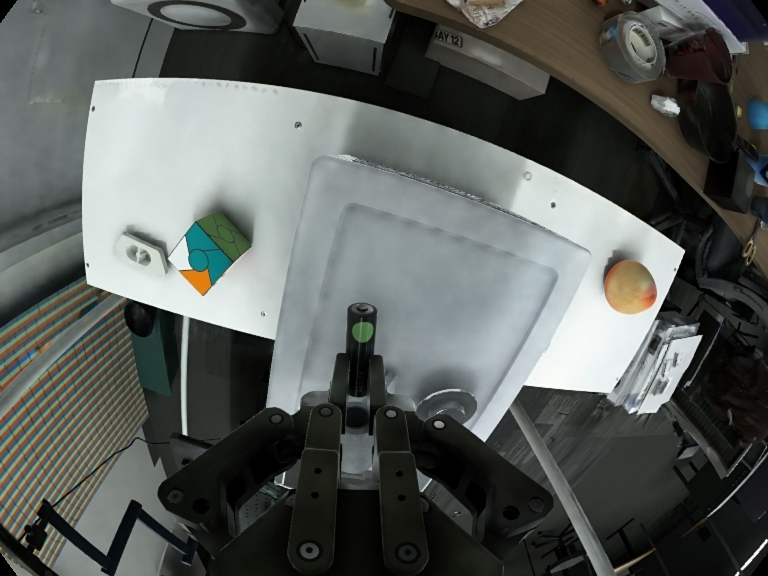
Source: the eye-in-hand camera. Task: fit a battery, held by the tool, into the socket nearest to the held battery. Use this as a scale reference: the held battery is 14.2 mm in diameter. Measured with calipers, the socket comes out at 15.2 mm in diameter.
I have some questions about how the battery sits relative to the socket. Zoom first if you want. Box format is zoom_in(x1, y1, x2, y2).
zoom_in(270, 290, 450, 470)
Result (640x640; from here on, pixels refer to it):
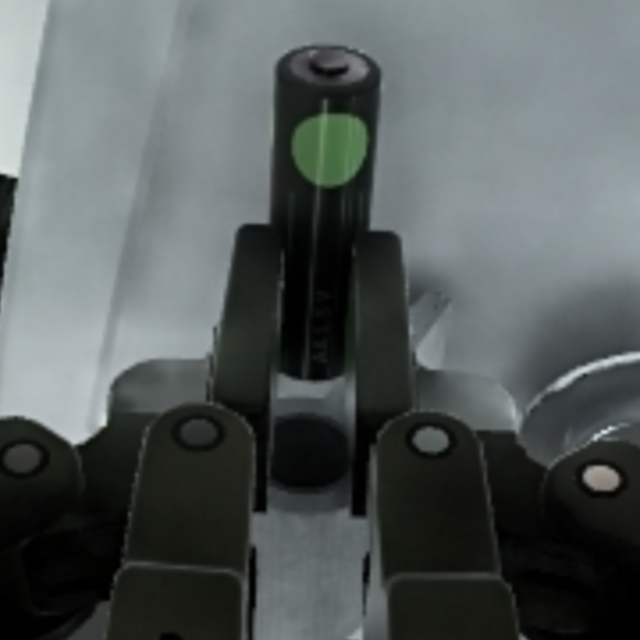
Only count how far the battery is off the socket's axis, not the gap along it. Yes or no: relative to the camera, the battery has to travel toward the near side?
Yes
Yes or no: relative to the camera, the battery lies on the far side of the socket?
Yes
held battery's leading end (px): (311, 353)
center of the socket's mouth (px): (304, 452)
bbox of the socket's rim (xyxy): [255, 418, 354, 488]
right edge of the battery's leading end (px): (358, 356)
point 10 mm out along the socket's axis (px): (307, 407)
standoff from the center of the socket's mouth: 13.6 mm
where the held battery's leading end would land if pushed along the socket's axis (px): (307, 416)
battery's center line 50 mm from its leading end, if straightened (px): (331, 62)
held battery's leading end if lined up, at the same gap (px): (308, 389)
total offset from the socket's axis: 8.1 mm
